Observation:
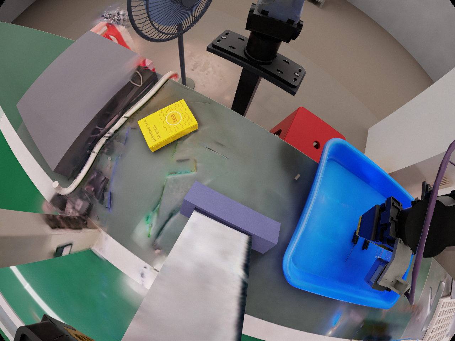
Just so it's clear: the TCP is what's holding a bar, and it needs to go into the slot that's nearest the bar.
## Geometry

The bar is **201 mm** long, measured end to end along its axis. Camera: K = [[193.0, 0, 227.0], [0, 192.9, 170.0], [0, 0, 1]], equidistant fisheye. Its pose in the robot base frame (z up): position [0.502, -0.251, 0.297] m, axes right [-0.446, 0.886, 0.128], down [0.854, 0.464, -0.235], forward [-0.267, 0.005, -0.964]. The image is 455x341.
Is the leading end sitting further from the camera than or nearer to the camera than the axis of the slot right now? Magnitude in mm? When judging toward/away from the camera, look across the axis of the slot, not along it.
Unclear from this view: somewhere between 2.0 mm nearer and 8.0 mm further. I'd look again from closer, or from another side.
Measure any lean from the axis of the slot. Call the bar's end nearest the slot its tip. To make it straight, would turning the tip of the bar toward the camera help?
Yes
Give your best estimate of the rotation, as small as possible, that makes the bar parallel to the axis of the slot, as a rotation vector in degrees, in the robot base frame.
[1, 20, -1]
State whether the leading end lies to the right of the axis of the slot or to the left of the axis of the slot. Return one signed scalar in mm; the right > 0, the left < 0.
0.9
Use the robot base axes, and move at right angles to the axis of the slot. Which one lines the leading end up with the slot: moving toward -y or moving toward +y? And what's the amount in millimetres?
-y, 0.9 mm
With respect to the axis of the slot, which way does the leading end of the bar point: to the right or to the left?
Left
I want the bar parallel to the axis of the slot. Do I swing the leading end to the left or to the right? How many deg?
Right, 4°
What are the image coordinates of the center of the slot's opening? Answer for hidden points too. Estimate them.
[223, 222]
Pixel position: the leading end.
[222, 225]
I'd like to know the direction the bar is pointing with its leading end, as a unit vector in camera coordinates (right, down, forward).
[0.16, -0.35, 0.92]
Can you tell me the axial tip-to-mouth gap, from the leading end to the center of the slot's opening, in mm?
4.1 mm
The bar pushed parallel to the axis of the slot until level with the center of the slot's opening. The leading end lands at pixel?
[223, 223]
